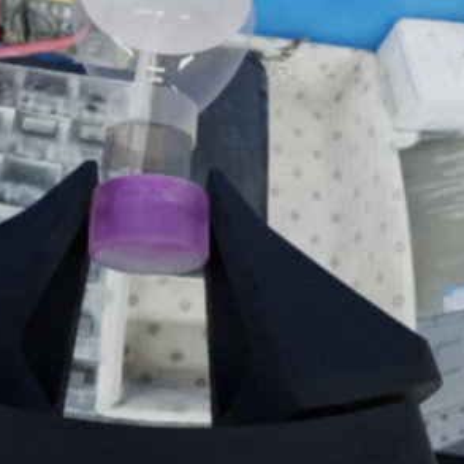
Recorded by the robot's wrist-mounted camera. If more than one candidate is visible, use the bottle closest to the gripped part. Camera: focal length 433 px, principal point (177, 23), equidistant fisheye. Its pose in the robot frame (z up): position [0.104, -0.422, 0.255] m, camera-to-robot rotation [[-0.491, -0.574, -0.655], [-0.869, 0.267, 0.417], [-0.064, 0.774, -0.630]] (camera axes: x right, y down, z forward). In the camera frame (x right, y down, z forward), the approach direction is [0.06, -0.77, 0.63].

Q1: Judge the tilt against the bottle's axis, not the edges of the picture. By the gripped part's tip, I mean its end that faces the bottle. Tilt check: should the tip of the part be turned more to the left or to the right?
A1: right
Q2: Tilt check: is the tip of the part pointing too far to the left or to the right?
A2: left
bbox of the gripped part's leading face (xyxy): [92, 173, 208, 222]
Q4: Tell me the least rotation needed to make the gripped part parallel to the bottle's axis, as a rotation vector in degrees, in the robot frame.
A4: [-8, -6, 0]
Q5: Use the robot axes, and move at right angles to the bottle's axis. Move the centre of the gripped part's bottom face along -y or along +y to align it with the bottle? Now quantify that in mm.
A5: +y, 1.8 mm
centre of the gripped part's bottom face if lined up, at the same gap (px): (142, 200)
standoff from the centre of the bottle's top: 5.2 mm
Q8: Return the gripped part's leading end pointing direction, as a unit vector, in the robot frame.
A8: [-0.11, 0.14, -0.98]
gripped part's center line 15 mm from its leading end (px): (148, 254)
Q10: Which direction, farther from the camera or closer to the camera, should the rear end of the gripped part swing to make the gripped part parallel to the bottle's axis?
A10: farther
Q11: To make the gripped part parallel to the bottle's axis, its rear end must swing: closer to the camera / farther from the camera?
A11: farther
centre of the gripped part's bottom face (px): (150, 200)
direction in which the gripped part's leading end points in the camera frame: [0.00, -0.66, 0.75]
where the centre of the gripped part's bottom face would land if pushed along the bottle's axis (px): (151, 182)
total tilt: 10.3°
